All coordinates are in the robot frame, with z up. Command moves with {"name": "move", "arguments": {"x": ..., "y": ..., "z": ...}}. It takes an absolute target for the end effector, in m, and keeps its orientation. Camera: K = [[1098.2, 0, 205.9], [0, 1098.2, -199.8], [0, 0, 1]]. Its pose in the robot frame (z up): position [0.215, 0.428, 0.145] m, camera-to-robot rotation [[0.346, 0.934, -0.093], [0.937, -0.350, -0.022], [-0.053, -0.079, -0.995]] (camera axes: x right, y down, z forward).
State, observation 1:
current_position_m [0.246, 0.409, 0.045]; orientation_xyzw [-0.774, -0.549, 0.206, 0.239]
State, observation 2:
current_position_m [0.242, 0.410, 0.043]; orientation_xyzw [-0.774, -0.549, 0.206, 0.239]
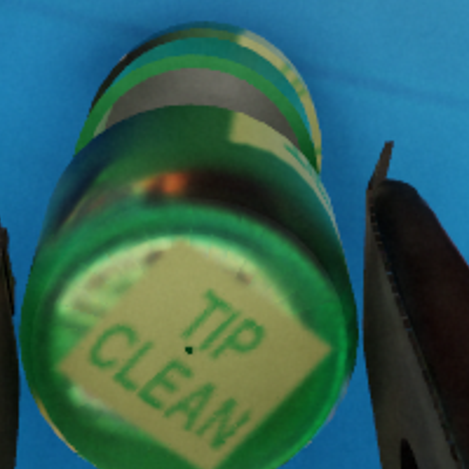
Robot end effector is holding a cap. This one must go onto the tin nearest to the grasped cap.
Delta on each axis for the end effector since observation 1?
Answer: [-0.004, 0.001, -0.002]

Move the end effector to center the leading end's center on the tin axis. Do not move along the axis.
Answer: {"name": "move", "arguments": {"x": 0.237, "y": 0.412, "z": 0.043}}

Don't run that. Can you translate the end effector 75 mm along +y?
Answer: {"name": "move", "arguments": {"x": 0.242, "y": 0.485, "z": 0.043}}
